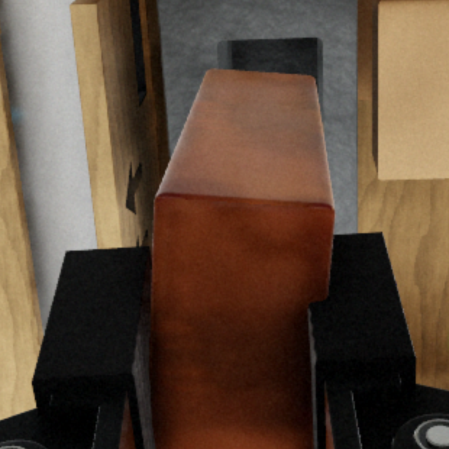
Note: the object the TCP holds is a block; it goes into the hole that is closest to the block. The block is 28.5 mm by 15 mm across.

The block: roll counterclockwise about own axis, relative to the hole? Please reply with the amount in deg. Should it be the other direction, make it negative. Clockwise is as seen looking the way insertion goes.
-6

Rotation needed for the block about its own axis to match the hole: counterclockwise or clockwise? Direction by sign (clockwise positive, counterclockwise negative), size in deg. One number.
-6

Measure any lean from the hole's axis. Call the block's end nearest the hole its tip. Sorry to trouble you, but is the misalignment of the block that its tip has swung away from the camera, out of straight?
Yes

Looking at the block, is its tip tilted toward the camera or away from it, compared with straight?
away

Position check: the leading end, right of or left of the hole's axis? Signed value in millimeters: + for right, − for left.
-2

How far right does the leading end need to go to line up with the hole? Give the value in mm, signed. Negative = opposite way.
2

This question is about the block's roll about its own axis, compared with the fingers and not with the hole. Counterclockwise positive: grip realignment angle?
+7°

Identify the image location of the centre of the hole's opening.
(273, 132)

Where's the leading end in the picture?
(254, 171)

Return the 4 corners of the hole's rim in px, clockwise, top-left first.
(216, 40), (322, 37), (325, 217), (227, 220)

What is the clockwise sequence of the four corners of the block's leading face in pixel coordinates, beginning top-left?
(206, 67), (316, 74), (300, 268), (197, 262)

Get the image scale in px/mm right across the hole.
6.4

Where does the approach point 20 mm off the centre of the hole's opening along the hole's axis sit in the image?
(271, 175)

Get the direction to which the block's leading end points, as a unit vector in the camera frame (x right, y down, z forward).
[0.01, -0.33, 0.94]

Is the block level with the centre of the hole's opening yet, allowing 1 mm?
No

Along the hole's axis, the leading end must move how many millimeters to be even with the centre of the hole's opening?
18 mm

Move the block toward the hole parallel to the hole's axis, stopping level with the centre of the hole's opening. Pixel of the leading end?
(258, 133)

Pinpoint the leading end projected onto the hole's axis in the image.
(271, 170)
